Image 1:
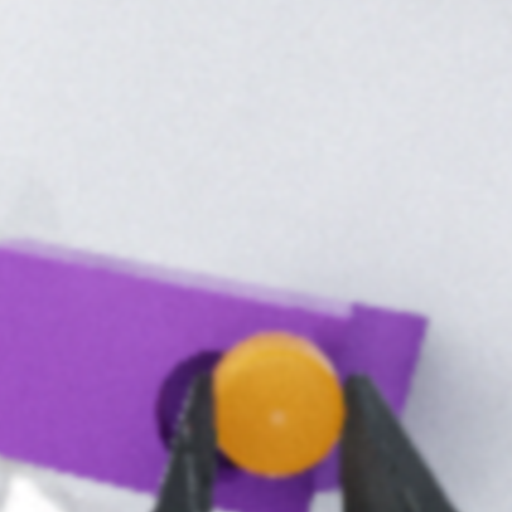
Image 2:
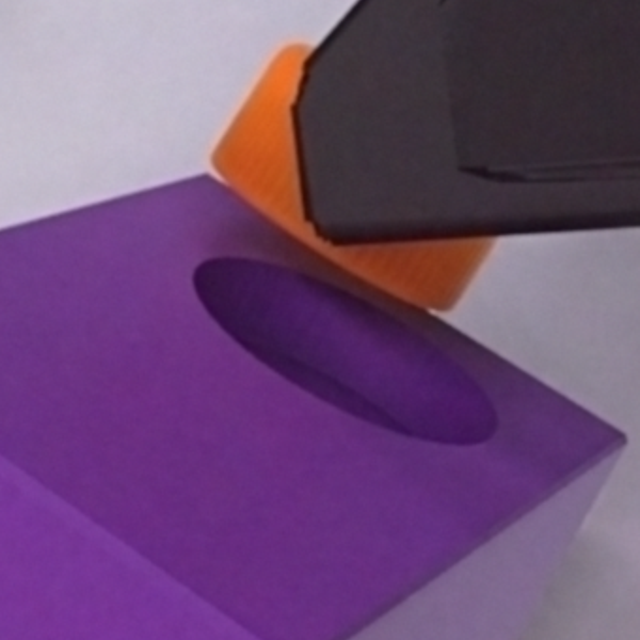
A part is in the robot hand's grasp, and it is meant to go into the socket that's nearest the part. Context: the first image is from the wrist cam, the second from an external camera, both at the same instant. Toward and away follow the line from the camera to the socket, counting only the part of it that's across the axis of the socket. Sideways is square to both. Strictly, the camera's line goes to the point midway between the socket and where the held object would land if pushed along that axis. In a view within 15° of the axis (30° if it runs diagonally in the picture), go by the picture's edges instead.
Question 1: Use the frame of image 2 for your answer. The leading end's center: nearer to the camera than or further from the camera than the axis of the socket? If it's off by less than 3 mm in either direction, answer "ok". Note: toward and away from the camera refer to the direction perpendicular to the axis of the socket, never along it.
further
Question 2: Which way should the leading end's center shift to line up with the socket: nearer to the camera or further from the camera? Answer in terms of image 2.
nearer
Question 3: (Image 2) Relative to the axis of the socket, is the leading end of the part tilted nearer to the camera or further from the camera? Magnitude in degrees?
nearer, 8.4 deg
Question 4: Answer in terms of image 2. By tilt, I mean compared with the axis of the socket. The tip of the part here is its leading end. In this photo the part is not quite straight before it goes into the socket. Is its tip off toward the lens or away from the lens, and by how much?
Toward the lens, 8.4°
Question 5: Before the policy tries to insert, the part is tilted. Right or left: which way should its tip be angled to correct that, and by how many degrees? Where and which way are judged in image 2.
Right, 4.9 degrees
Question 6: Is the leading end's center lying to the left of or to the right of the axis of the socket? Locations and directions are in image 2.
left
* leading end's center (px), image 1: (274,394)
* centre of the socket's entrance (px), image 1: (222,417)
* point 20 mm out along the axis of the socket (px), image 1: (202,452)
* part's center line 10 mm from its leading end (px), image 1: (277,414)
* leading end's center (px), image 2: (329,233)
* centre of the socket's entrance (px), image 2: (344,347)
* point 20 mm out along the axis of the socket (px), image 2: (470,107)
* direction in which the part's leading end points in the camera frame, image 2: [-0.50, 0.85, 0.16]
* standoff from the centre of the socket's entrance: 4.1 mm
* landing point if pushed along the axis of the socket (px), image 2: (305,279)
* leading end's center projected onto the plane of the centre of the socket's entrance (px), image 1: (276,388)
